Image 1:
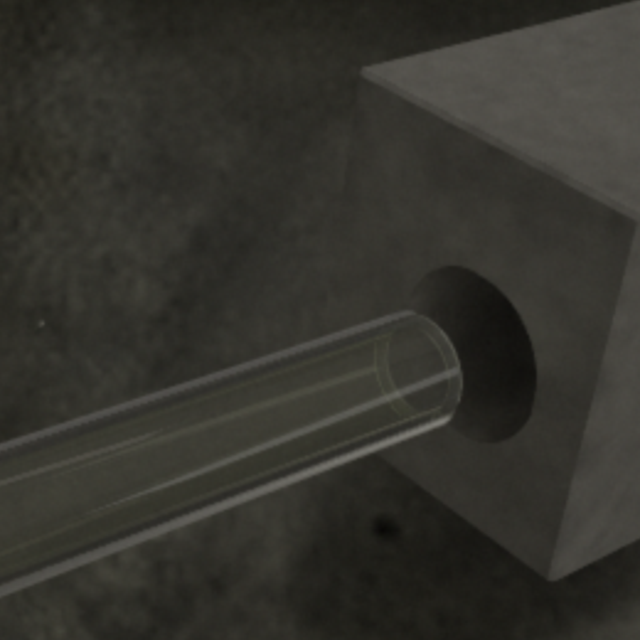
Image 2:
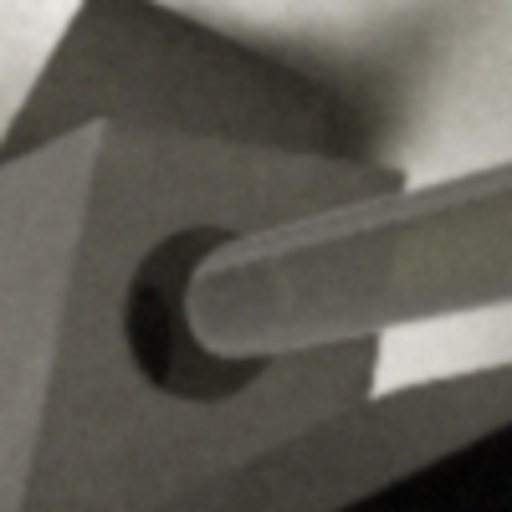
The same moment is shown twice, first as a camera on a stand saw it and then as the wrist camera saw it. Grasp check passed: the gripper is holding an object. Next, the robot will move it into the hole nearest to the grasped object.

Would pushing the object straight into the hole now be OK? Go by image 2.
Yes. It's lined up and straight, so push it straight in.
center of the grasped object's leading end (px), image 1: (421, 368)
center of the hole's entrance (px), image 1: (468, 355)
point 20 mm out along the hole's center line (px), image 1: (291, 423)
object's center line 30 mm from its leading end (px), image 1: (138, 470)
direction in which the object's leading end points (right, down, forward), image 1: [0.80, -0.26, 0.54]
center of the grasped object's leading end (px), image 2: (237, 300)
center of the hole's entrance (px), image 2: (205, 312)
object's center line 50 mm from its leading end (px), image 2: (453, 246)
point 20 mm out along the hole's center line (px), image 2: (282, 288)
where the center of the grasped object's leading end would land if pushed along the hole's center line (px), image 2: (222, 305)
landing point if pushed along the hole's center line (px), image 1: (454, 355)
